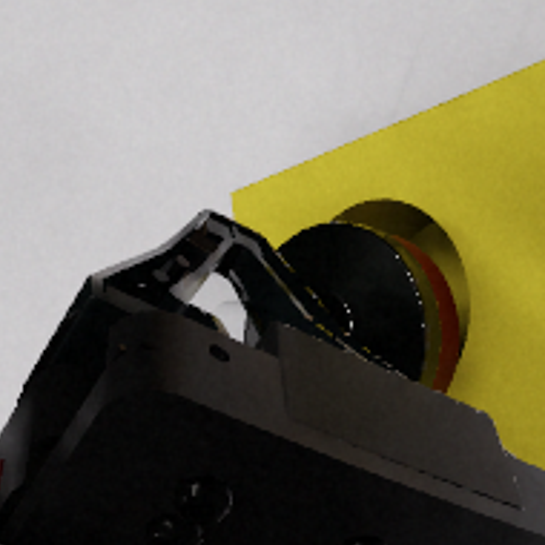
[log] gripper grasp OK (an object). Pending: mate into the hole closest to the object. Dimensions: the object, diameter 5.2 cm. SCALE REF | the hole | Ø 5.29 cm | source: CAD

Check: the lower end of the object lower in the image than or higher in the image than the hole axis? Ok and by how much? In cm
0.65 cm lower
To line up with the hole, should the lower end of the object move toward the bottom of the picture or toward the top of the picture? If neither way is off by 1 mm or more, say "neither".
up
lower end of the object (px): [370, 337]
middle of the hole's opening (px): [375, 310]
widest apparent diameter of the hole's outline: 223 px
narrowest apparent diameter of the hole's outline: 177 px
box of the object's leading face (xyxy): [291, 233, 459, 441]
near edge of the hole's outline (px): [470, 312]
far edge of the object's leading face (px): [290, 334]
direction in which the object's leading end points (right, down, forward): [0.69, 0.14, 0.71]
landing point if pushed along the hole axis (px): [372, 337]
